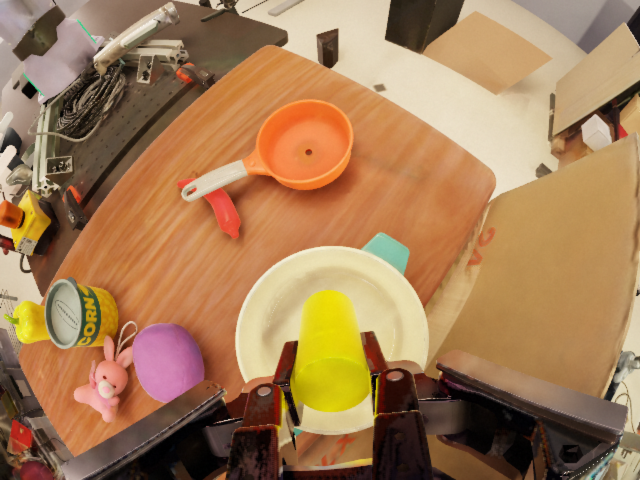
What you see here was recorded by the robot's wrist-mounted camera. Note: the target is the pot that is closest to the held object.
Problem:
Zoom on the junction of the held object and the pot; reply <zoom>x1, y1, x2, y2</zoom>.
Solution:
<zoom>150, 100, 530, 480</zoom>
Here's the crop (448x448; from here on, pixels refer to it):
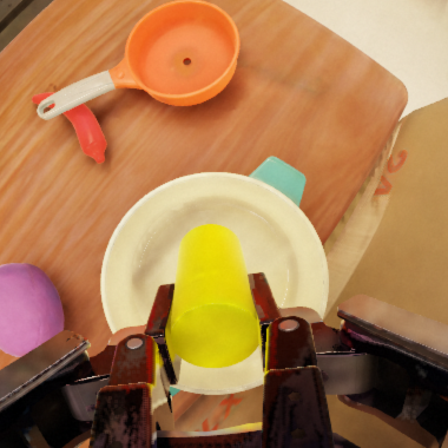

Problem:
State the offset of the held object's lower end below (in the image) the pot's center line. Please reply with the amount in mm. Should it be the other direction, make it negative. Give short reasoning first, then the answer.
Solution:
Leading end at (210, 252), pot at (215, 287)
Gap along the axis ≈ 21.3 mm
Pushed straight in, it lands at (210, 252)
Its miss has a component of 34.5 px toward the top of the picture
Scale that way ≈ 1.87 px/mm
Offset = 34.5 / 1.87 = 18.4 mm
So: -18.4

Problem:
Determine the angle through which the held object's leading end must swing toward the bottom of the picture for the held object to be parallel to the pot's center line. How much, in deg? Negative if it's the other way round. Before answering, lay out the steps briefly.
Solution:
Leading end at (210, 252)
50 mm back along its center line: (214, 322)
If it were straight, that would be at (209, 251)
The difference has a component of 73.1 px toward the bottom of the picture
At about 3.01 px/mm, that's 73.1 / 3.01 = 24.3 mm
Its rear end leans asin(24.3 / 50) = 29° that way, so its leading end points toward the top of the picture
So: 29
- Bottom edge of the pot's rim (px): (214, 391)
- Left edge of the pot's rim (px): (104, 283)
